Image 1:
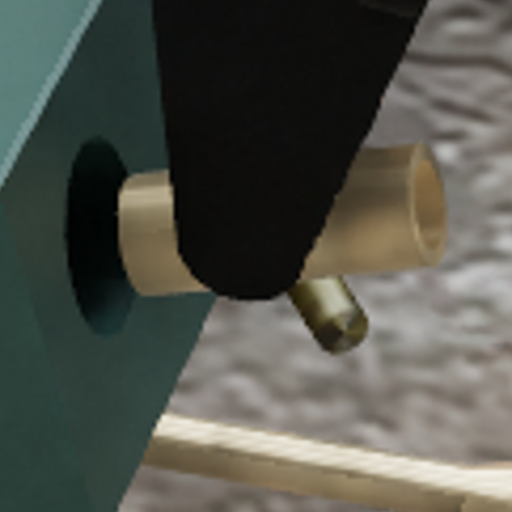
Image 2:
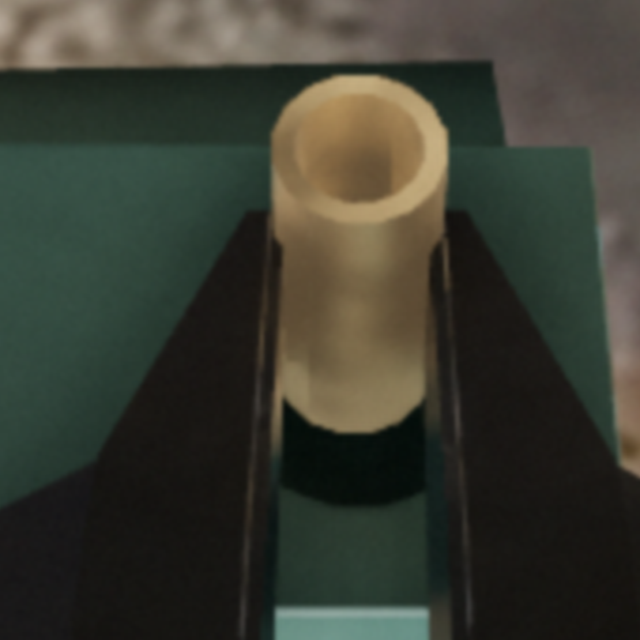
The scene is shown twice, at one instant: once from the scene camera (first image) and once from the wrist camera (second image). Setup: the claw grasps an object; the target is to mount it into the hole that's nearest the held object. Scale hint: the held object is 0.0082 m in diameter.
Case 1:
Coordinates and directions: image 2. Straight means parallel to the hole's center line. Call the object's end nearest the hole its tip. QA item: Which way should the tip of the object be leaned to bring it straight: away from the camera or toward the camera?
The tip should be leaned 3° toward the camera.

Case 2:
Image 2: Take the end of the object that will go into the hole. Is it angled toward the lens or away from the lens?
Away from the lens

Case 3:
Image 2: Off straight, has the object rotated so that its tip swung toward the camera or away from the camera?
Away from the camera
